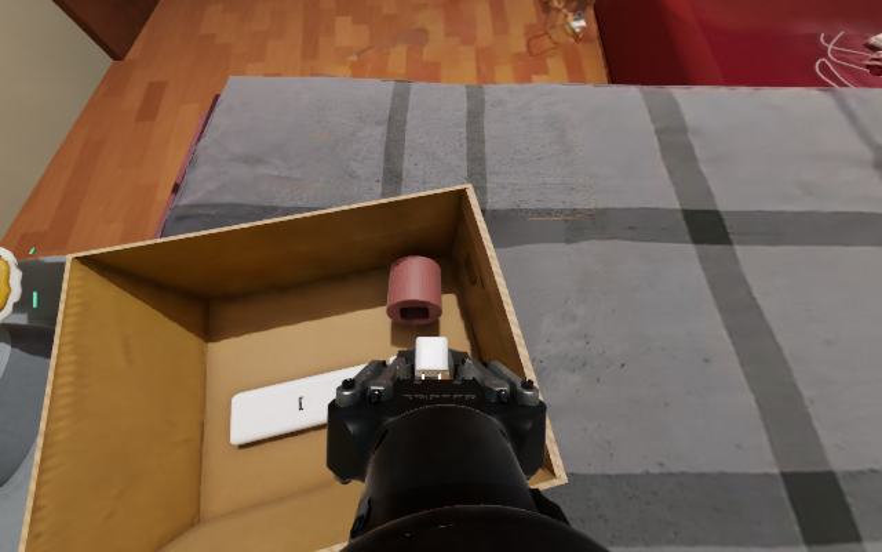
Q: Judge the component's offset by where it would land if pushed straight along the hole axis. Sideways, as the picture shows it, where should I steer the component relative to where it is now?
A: Further left
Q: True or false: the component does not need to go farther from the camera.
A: False
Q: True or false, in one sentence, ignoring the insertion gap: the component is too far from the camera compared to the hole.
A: False, it is not too far from the camera.
